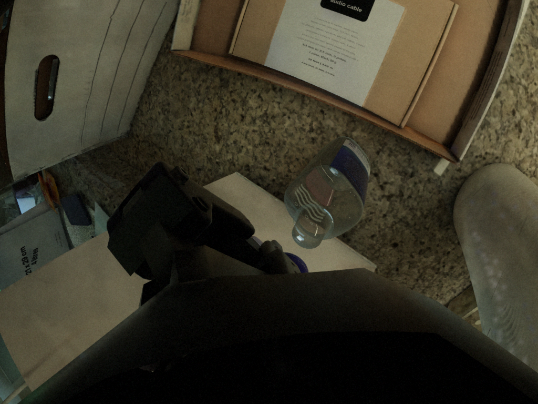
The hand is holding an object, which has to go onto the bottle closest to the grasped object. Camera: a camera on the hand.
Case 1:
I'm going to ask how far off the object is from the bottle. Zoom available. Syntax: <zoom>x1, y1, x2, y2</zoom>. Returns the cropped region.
<zoom>220, 210, 330, 320</zoom>
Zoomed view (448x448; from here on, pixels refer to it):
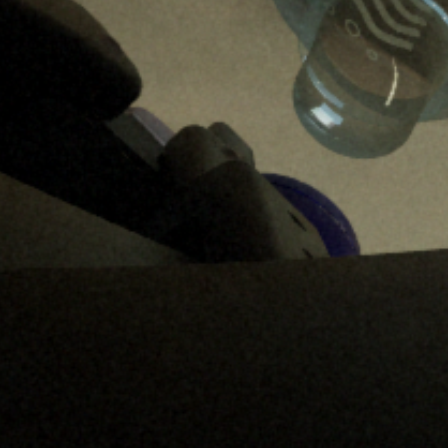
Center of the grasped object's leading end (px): (272, 252)
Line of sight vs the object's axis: 34.5°
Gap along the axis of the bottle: 37.1 mm
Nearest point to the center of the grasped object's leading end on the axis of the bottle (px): (281, 238)

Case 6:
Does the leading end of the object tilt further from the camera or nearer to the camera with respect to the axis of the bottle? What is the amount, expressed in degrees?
12.3° further

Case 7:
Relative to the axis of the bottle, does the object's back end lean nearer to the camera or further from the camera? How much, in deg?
12.3° nearer

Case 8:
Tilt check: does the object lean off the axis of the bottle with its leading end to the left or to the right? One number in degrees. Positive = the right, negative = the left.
-0.5

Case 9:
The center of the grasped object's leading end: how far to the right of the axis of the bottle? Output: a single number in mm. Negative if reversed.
-0.3

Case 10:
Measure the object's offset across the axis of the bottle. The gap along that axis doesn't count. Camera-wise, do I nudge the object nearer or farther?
nearer

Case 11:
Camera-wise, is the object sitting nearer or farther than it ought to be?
farther
